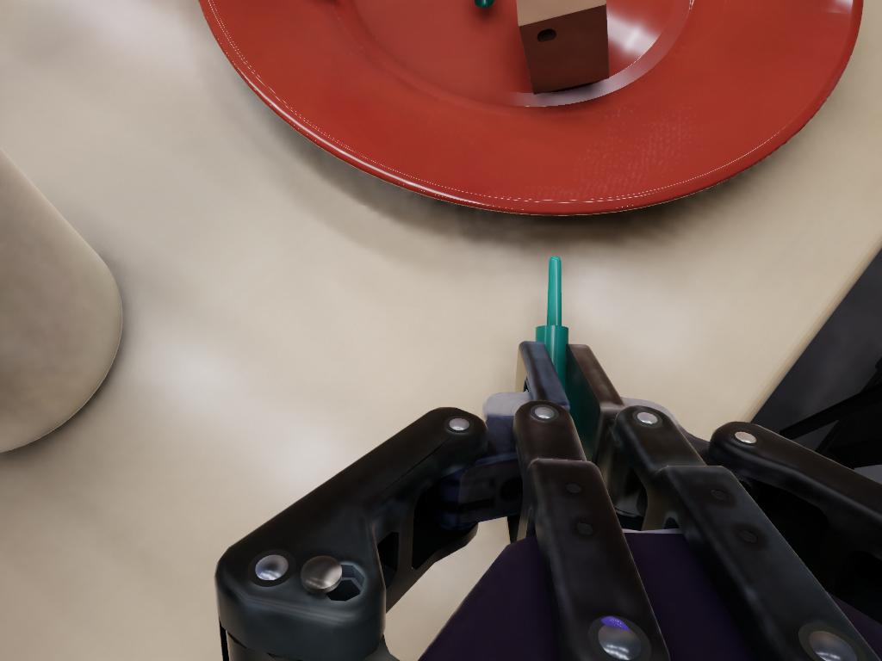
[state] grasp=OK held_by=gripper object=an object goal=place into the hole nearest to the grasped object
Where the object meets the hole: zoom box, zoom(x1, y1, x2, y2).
zoom(300, 0, 790, 490)
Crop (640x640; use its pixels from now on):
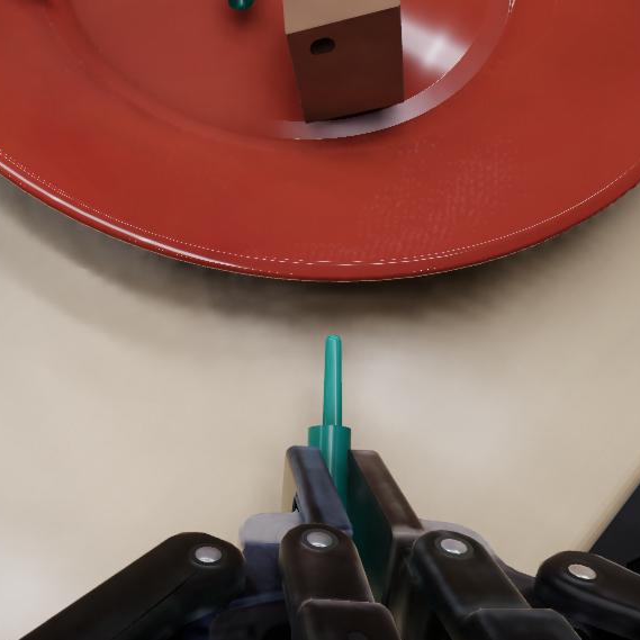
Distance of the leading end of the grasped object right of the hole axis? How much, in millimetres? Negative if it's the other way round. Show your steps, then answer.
Leading end at (333, 335), hole at (322, 46)
Gap along the axis ≈ 83.9 mm
Pushed straight in, it lands at (308, 49)
Its miss has a component of 14.3 px left
Scale that way ≈ 3.88 px/mm
Offset = 14.3 / 3.88 = 3.7 mm
Answer: -3.7
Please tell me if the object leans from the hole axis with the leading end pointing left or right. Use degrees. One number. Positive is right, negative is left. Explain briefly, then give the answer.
Leading end at (333, 335)
30 mm back along its center line: (331, 464)
If it were straight, that would be at (344, 460)
The difference has a component of 13.3 px left
At about 4.61 px/mm, that's 13.3 / 4.61 = 2.9 mm
Its back end leans asin(2.9 / 30) = 6° that way, so its leading end points right
Answer: 6
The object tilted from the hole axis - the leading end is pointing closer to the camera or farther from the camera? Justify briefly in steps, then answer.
If it were straight, the object would be seen about 65° from end-on
It's seen about 72° from end-on
Its back end leans 72 - 65 = 7° farther from the camera, so its leading end points closer to the camera
Answer: Closer
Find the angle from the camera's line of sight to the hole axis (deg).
46°
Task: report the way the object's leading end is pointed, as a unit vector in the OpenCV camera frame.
[0.05, -0.98, 0.18]
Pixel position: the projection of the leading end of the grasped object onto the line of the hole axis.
(349, 333)
